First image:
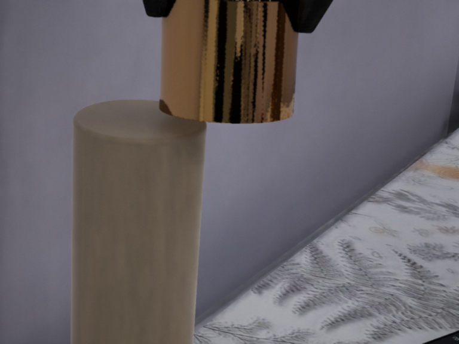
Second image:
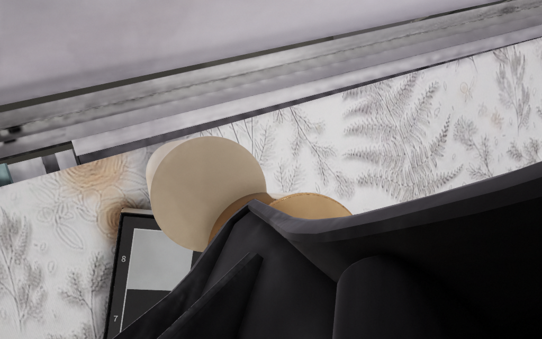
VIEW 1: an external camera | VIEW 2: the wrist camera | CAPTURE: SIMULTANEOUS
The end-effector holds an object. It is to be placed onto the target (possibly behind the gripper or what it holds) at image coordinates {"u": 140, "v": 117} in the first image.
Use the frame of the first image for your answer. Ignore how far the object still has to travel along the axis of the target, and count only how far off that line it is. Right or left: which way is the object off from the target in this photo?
It's off to the right.
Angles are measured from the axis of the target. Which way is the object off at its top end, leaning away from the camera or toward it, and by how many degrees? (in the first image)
Away from the camera, 6.9°
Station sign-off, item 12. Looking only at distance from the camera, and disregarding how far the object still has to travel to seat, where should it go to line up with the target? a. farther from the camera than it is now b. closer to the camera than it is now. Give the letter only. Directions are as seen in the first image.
a
